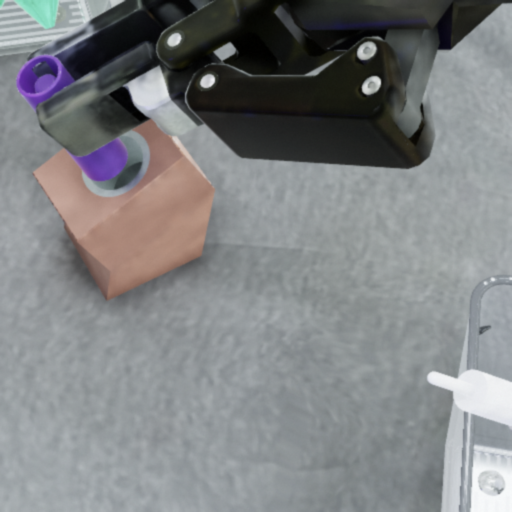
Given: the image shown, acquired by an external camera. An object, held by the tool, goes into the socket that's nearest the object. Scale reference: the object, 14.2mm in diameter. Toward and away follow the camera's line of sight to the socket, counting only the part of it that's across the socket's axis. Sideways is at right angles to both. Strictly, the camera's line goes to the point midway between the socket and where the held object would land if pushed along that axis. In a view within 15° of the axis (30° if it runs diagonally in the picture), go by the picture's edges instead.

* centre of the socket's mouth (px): [115, 162]
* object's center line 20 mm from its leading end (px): [76, 124]
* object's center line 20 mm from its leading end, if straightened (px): [75, 130]
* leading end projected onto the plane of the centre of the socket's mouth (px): [113, 168]
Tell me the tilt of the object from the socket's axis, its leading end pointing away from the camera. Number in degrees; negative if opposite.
-3
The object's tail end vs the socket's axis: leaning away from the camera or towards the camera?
away
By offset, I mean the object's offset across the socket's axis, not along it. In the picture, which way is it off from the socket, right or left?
left
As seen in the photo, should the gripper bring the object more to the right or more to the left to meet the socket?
It should bring it more to the right.
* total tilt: 5 degrees
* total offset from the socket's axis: 0.0019 m
